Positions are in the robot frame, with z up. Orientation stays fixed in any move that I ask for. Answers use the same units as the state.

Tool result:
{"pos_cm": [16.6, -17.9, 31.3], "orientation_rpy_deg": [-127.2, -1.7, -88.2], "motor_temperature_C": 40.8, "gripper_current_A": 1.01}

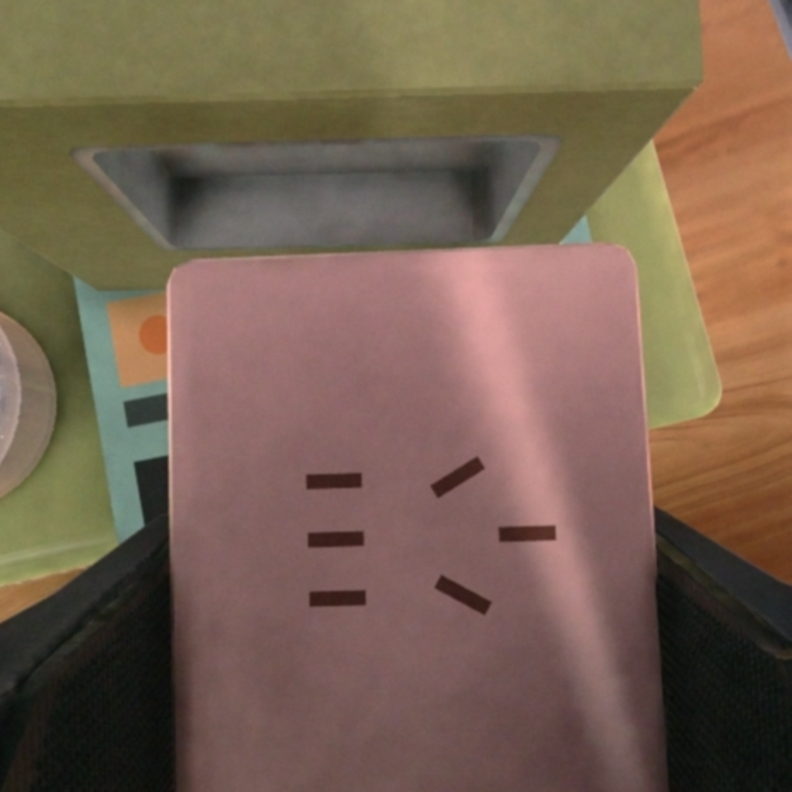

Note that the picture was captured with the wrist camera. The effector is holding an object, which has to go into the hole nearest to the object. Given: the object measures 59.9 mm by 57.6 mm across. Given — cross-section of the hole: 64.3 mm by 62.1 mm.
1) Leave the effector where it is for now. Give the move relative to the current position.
[0.0, 0.0, 0.0]
